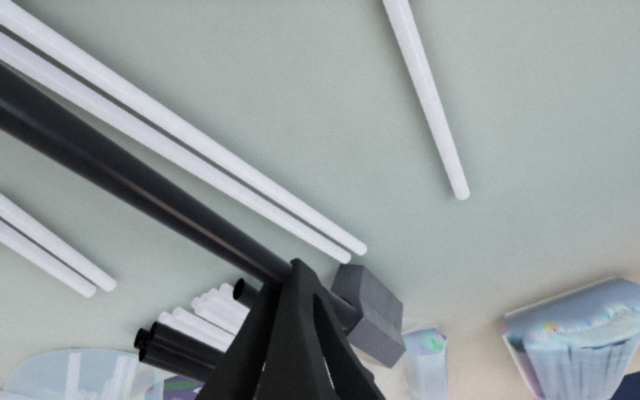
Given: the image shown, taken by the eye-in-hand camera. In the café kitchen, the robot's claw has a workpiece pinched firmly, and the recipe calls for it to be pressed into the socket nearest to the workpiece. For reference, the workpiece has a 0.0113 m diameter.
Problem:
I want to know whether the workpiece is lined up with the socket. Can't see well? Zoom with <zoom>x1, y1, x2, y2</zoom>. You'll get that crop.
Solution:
<zoom>300, 290, 400, 390</zoom>
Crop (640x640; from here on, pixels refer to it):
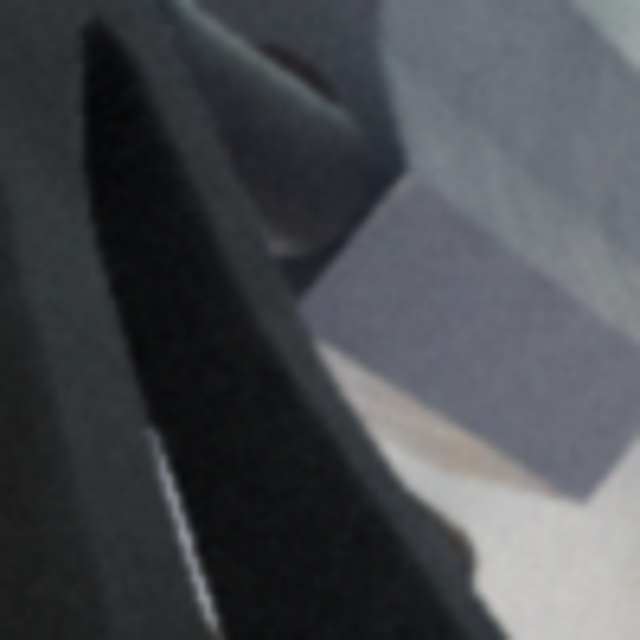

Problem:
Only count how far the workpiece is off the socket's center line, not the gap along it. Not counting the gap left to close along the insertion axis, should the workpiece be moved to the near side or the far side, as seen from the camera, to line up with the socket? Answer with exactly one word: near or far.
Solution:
far

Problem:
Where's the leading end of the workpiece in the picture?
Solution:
(300, 177)

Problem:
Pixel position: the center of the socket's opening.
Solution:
(248, 145)

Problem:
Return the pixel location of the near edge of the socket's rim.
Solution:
(322, 197)

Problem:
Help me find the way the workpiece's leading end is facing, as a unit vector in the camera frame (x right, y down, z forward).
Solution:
[0.51, 0.51, 0.69]

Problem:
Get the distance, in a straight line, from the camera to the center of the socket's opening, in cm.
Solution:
19.4 cm

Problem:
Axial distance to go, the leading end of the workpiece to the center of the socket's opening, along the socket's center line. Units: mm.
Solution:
1 mm

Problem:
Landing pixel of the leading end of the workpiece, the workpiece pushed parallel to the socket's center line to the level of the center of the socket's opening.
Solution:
(307, 182)
